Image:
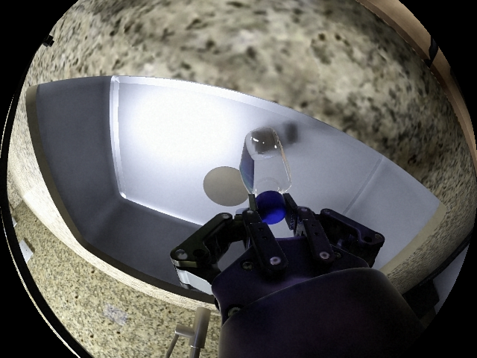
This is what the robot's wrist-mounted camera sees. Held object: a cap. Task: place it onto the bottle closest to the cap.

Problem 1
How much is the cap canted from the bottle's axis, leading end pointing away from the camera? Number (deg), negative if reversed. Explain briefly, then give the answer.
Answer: If it were straight, the cap would be seen about 40° from end-on
It's seen about 45° from end-on
Its back end leans 45 - 40 = 5° farther from the camera, so its leading end points closer to the camera
So: -5
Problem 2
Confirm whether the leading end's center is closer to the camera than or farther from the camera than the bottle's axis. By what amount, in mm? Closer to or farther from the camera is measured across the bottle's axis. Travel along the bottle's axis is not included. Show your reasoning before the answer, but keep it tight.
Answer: Leading end at (268,201), bottle at (267,192)
Gap along the axis ≈ 14.6 mm
Pushed straight on, it lands at (268,193)
Its miss has a component of 1.2 px farther from the camera
Scale that way ≈ 0.74 px/mm
Offset = 1.2 / 0.74 = 1.6 mm
So: Farther, 1.6 mm
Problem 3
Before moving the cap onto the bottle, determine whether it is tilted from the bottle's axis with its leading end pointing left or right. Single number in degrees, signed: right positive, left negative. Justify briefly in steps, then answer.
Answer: Leading end at (268,201)
10 mm back along its center line: (270,209)
If it were straight, that would be at (269,208)
The difference has a component of 0.9 px right
At about 1.04 px/mm, that's 0.9 / 1.04 = 0.9 mm
Its back end leans asin(0.9 / 10) = 5° that way, so its leading end points left
So: -5
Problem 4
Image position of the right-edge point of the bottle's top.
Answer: (281,190)
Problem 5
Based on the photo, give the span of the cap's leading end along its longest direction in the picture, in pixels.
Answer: 30 px
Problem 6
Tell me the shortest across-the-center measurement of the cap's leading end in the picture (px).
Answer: 21 px
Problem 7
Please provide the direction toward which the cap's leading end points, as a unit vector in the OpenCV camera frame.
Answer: [0.00, -0.59, 0.81]
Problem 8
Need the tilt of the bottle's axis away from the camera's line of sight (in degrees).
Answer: 37°
